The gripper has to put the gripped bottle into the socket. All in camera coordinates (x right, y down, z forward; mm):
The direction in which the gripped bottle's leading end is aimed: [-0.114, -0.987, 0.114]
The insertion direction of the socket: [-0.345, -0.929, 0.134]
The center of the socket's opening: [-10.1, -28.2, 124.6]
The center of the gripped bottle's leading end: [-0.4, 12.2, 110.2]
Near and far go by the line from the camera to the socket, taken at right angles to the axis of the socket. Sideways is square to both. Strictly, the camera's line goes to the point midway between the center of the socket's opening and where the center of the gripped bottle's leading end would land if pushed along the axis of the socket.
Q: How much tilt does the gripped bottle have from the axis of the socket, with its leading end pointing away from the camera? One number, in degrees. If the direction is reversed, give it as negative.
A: -1

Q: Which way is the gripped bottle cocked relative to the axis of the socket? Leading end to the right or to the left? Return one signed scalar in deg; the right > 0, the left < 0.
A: 14

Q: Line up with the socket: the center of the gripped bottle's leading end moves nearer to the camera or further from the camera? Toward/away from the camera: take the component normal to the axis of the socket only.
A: Further

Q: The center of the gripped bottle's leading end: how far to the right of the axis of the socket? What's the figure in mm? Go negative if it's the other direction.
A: -5.1
